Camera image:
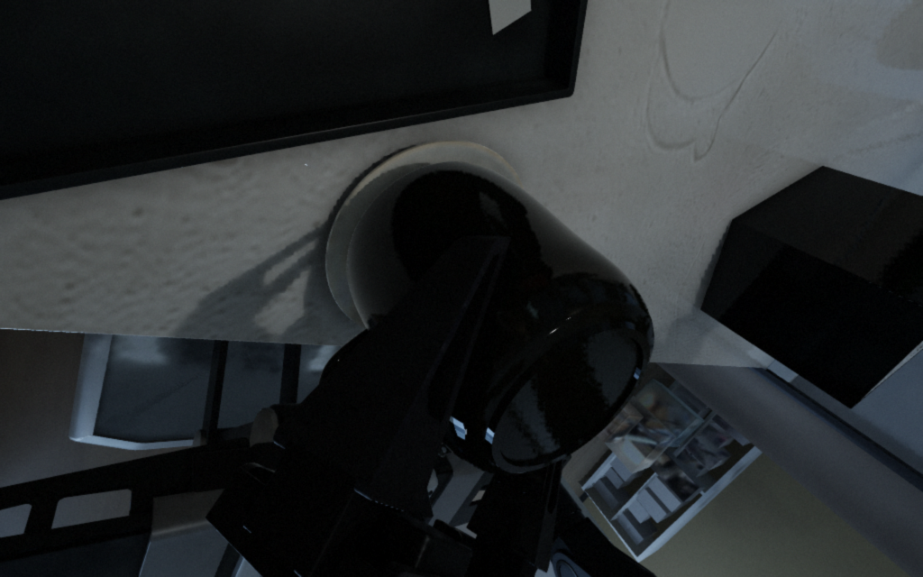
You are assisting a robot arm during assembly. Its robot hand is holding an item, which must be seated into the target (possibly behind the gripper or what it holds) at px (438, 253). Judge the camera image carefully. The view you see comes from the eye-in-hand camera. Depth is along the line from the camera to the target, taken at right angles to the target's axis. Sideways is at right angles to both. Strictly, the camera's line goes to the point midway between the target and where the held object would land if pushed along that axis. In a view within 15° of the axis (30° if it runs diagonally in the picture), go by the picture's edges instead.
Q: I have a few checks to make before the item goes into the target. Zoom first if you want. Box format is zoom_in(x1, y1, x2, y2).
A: zoom_in(160, 0, 640, 480)
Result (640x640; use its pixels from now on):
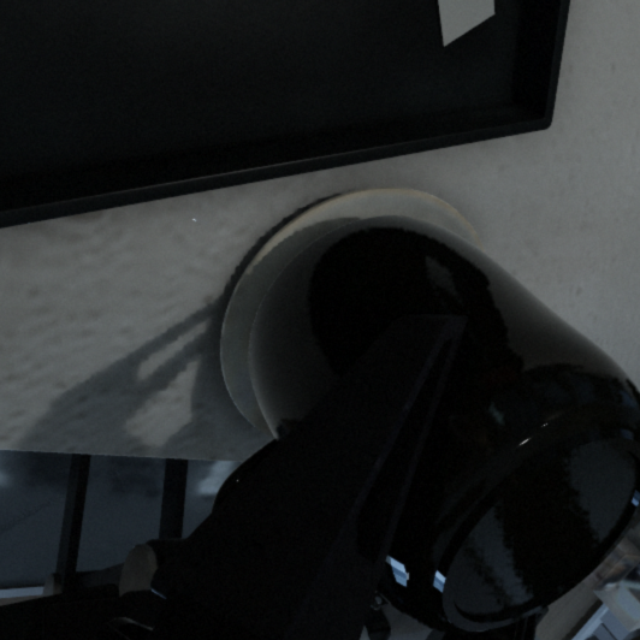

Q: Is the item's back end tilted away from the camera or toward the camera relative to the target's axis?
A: toward

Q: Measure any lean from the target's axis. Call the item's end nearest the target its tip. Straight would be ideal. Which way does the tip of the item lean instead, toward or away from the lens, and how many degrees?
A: Away from the lens, 3°

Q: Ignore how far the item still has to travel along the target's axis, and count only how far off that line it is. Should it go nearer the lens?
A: No

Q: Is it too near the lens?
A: Yes
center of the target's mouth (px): (371, 337)
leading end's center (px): (377, 343)
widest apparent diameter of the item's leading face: 259 px
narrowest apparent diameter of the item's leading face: 206 px
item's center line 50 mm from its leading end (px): (451, 427)
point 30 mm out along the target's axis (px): (408, 378)
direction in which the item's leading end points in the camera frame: [-0.45, -0.52, 0.73]
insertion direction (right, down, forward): [-0.47, -0.55, 0.68]
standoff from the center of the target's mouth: 22.2 mm
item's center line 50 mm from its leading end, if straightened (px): (455, 432)
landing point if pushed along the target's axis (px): (350, 313)
